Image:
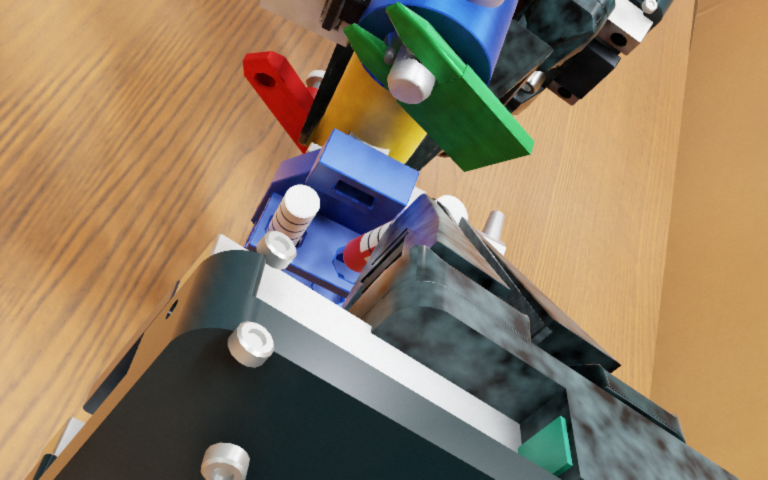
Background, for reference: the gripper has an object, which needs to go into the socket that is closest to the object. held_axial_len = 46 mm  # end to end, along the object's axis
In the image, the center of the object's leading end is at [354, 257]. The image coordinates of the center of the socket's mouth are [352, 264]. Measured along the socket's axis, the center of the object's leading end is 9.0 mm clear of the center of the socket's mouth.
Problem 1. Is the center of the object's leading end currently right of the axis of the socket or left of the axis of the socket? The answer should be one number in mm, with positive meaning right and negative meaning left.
-2.3
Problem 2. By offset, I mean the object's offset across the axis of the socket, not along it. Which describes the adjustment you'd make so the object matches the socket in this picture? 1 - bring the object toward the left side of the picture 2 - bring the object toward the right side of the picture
2
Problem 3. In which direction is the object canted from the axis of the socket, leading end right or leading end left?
left
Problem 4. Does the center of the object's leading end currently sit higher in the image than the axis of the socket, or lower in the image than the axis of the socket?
lower
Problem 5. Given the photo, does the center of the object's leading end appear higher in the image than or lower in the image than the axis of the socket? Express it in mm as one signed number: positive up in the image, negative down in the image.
-1.9
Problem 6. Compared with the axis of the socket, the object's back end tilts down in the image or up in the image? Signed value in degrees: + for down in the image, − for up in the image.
+7
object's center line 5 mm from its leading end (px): [363, 254]
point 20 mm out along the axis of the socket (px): [376, 236]
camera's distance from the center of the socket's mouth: 23.2 cm
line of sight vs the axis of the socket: 27°
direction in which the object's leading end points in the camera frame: [-0.48, 0.22, 0.85]
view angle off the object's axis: 29°
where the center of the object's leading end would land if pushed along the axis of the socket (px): [344, 269]
